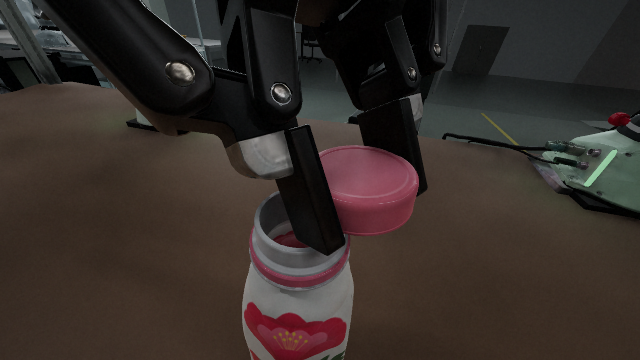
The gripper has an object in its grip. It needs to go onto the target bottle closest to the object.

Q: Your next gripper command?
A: Tilt the object's top 4 deg to the right, pivoting on its leading end. Shift the object 20 mm to the left and 7 mm toward the viewer. Then slide it straight on.
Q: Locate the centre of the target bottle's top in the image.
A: [301, 213]
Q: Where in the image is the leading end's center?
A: [356, 195]
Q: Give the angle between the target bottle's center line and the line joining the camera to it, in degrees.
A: 45 deg
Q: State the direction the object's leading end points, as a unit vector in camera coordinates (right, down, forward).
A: [0.01, 0.83, 0.56]
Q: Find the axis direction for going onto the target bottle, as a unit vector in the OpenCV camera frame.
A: [-0.06, 0.81, 0.58]
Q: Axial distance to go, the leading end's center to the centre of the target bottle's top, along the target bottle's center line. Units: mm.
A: 6 mm
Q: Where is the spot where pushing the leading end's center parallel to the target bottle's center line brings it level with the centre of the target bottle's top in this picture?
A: [354, 208]
